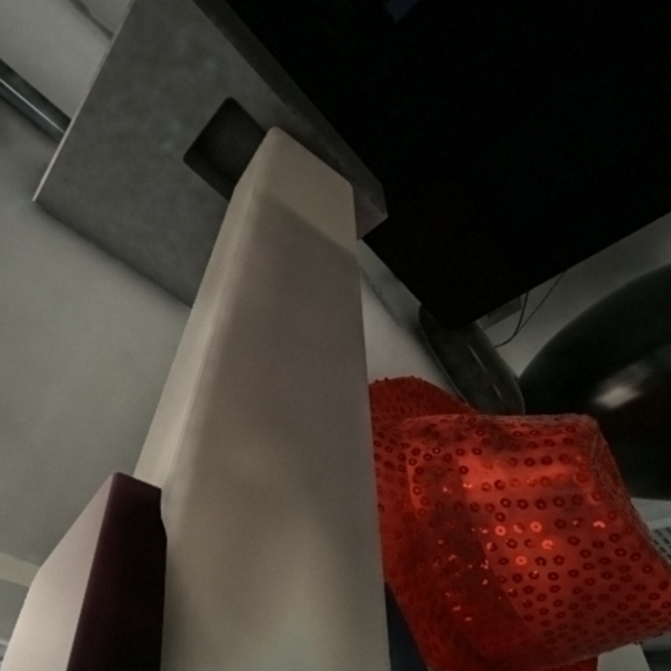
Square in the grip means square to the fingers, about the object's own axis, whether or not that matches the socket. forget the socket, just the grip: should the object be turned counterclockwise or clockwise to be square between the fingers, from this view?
clockwise
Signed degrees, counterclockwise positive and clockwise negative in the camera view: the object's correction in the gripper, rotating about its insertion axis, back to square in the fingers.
-5.4°
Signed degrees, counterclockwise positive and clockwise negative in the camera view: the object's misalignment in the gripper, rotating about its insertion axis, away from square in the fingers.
5.4°
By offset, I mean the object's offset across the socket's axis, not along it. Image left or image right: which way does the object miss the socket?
Image right
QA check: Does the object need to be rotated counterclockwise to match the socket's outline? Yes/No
No
